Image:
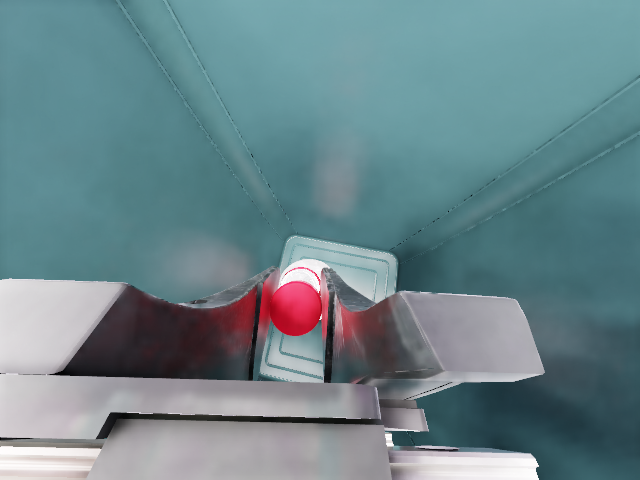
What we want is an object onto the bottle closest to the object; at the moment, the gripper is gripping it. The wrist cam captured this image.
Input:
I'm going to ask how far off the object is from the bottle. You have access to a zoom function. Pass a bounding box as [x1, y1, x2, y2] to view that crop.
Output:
[230, 230, 370, 370]
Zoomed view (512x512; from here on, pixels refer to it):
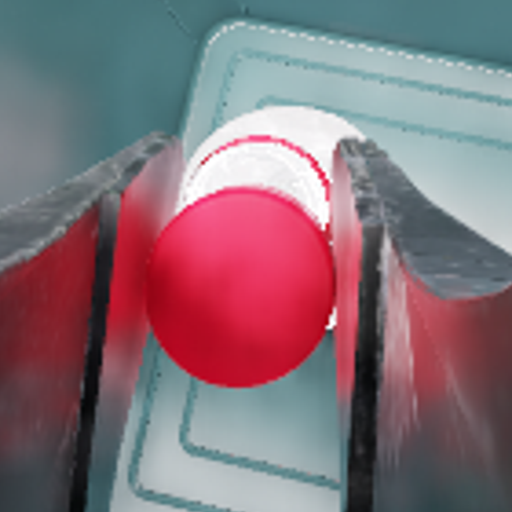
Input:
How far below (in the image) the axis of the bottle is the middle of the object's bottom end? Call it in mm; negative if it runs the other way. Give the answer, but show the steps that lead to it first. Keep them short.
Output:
Leading end at (247, 274), bottle at (248, 210)
Gap along the axis ≈ 3.8 mm
Pushed straight on, it lands at (250, 273)
Its miss has a component of 62.6 px down in the image
Scale that way ≈ 5.64 px/mm
Offset = 62.6 / 5.64 = 11.1 mm
=> 11.1
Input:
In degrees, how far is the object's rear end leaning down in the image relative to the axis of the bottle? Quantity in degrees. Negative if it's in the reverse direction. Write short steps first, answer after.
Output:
Leading end at (247, 274)
10 mm back along its center line: (241, 283)
If it were straight, that would be at (238, 277)
The difference has a component of 6.1 px down in the image
At about 6.43 px/mm, that's 6.1 / 6.43 = 0.9 mm
Its rear end leans asin(0.9 / 10) = 5° that way, so its leading end points up in the image
=> 5
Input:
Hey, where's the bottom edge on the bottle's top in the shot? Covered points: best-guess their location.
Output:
(246, 281)
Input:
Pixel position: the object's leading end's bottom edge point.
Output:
(246, 369)
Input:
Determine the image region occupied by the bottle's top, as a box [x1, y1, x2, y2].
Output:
[182, 144, 314, 280]
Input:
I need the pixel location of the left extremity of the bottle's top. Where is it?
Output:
(181, 210)
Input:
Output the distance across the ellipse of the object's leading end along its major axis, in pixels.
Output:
186 px
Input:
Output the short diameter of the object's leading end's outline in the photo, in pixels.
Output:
178 px
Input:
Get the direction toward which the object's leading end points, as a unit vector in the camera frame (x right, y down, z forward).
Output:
[-0.01, 0.17, 0.99]
